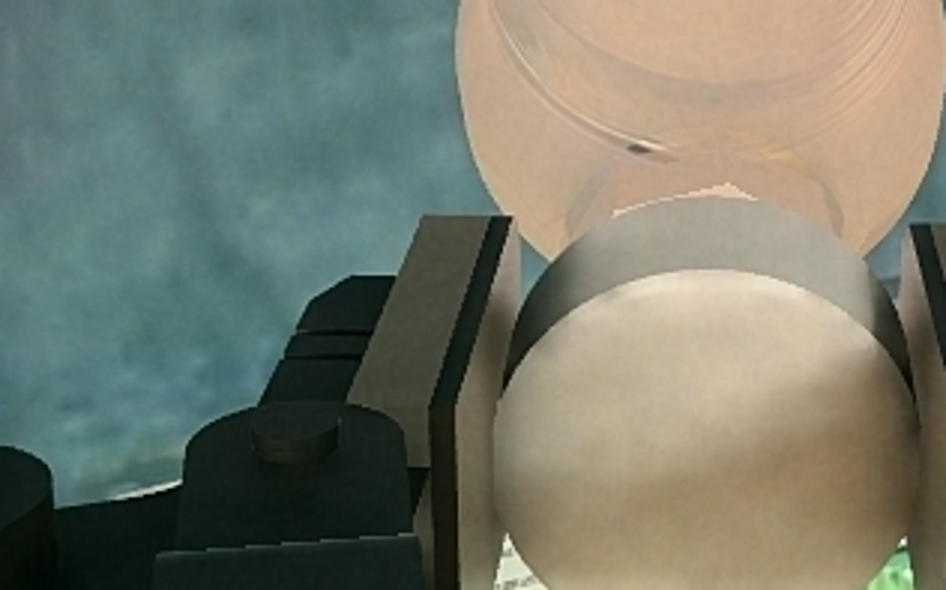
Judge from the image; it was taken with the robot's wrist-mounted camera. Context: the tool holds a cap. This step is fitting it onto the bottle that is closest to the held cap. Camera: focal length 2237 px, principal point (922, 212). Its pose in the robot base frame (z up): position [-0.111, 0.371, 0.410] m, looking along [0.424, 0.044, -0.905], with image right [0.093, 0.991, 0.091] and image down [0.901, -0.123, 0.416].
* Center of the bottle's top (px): (707, 317)
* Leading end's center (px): (709, 381)
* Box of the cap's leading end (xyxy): [507, 196, 909, 552]
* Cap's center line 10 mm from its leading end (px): (708, 445)
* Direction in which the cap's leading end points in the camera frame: [-0.08, -0.39, 0.92]
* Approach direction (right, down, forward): [-0.09, -0.42, 0.90]
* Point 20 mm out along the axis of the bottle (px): (708, 436)
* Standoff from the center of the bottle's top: 20.9 mm
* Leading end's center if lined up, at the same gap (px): (708, 442)
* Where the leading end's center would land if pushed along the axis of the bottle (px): (708, 260)

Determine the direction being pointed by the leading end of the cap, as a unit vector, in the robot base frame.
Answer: [0.03, 0.01, -1.00]

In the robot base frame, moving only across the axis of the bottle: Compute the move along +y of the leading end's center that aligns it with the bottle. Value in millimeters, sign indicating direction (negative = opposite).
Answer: -0.8

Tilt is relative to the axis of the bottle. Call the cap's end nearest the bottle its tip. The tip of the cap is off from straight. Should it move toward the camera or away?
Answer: toward

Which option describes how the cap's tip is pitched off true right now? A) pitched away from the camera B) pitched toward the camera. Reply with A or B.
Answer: A

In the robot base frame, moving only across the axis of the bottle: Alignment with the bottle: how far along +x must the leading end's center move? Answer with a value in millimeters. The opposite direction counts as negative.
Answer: 5.3

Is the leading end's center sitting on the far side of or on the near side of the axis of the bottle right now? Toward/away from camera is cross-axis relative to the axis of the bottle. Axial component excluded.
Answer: Near side

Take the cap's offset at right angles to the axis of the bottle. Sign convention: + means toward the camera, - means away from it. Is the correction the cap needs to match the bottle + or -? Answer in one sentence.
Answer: The correction is -.

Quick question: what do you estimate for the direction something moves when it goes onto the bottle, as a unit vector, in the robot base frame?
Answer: [0.00, 0.00, -1.00]
